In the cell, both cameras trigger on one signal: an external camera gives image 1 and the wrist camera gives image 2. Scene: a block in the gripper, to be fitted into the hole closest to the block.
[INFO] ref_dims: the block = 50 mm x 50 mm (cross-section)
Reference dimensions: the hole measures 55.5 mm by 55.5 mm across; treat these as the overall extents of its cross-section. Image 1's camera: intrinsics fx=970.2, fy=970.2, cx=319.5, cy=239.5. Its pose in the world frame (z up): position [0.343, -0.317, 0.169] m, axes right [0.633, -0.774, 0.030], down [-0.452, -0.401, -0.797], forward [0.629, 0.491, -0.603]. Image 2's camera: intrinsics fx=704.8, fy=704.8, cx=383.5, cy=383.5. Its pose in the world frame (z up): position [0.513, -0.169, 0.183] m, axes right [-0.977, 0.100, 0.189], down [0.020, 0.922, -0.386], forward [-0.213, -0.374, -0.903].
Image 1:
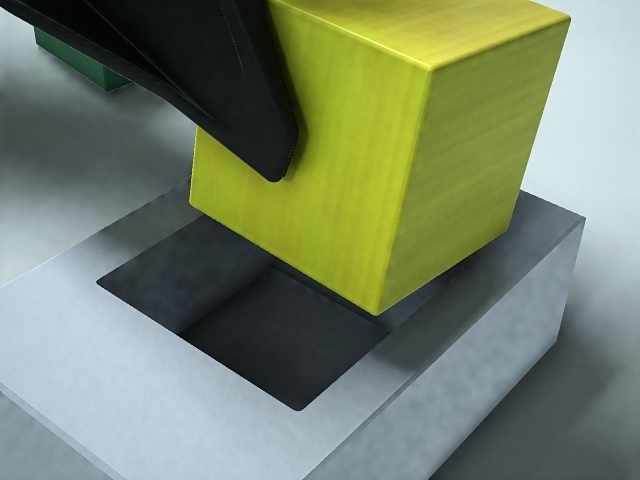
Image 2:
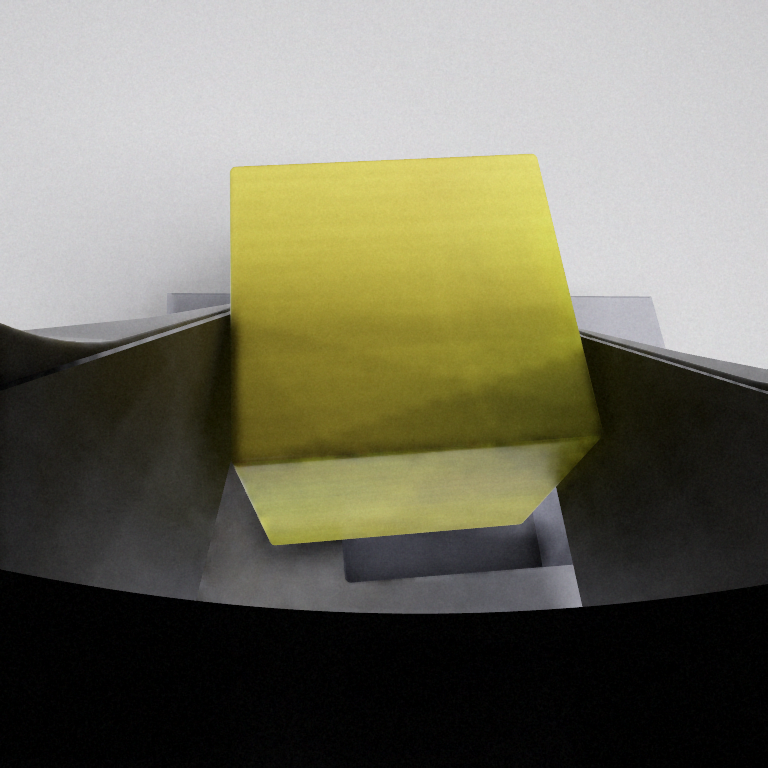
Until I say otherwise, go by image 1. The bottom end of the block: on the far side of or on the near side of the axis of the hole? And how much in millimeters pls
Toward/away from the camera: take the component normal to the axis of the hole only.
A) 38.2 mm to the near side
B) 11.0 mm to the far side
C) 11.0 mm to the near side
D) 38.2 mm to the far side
B
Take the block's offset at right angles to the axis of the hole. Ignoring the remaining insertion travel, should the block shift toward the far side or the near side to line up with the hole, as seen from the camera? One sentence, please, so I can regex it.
It should shift toward the near side.
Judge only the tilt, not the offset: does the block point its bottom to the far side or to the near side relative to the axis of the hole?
Near side
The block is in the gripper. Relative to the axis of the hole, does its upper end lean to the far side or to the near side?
Far side
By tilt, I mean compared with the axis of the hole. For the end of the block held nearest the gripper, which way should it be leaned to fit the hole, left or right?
left
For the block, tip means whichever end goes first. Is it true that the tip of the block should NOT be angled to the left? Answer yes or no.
yes
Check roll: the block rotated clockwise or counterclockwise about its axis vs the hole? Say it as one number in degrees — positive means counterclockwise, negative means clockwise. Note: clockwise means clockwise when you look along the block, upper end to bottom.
-1
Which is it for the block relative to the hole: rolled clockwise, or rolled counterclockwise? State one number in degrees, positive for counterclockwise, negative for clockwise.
-1
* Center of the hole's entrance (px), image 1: (283, 274)
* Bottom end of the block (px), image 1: (352, 218)
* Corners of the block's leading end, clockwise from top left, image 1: (186, 205), (334, 143), (508, 231), (375, 319)
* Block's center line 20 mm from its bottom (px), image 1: (368, 135)
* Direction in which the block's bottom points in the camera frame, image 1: [-0.15, 0.84, 0.53]
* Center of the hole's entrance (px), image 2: (458, 445)
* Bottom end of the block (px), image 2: (386, 417)
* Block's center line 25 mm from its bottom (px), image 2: (393, 364)
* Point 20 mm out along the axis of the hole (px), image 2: (487, 413)
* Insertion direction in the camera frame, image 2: [-0.19, 0.39, 0.90]
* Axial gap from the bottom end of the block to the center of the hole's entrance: 7.2 mm
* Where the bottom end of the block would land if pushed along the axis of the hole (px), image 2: (380, 428)
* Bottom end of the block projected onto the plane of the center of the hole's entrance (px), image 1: (350, 245)
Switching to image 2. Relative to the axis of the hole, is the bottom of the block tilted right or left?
Right
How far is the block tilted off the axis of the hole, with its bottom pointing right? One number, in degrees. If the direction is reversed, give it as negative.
8
